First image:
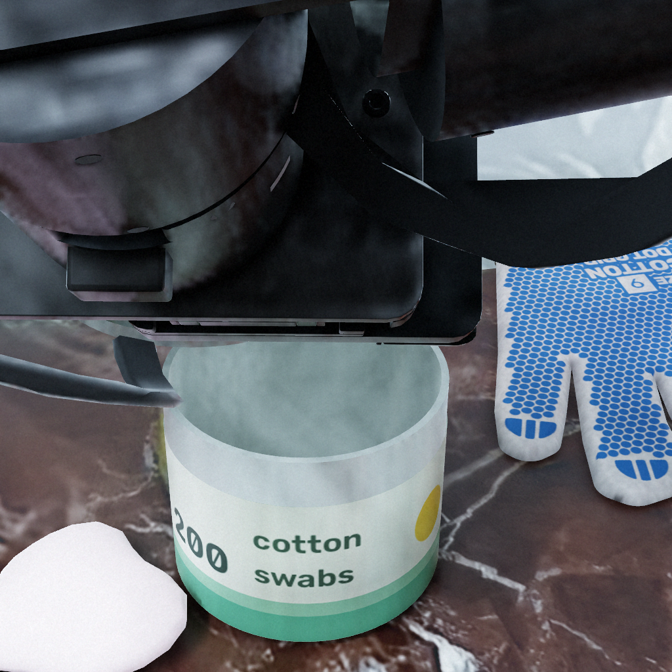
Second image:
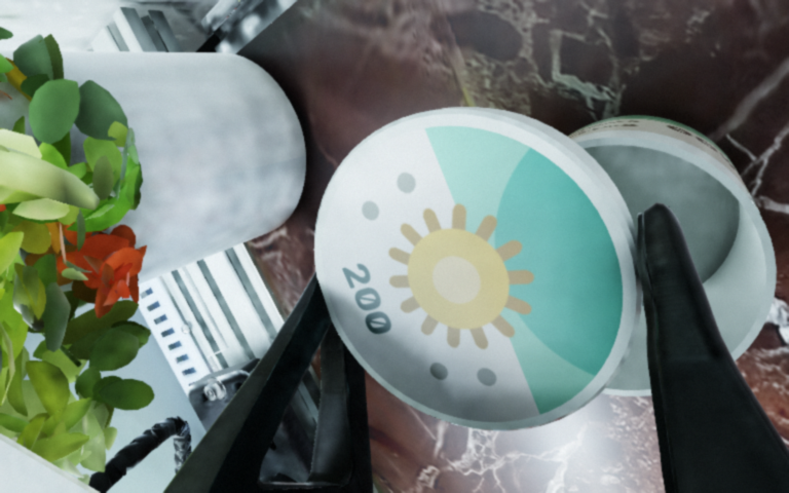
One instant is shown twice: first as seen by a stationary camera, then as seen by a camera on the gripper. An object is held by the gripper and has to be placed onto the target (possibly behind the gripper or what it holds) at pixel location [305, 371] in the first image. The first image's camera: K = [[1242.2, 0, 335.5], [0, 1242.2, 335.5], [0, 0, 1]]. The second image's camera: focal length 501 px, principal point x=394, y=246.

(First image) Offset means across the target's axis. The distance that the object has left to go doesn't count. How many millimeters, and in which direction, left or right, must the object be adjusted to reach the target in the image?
26.8 mm, right

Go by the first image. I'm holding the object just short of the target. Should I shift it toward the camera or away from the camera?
I should shift it toward the camera.
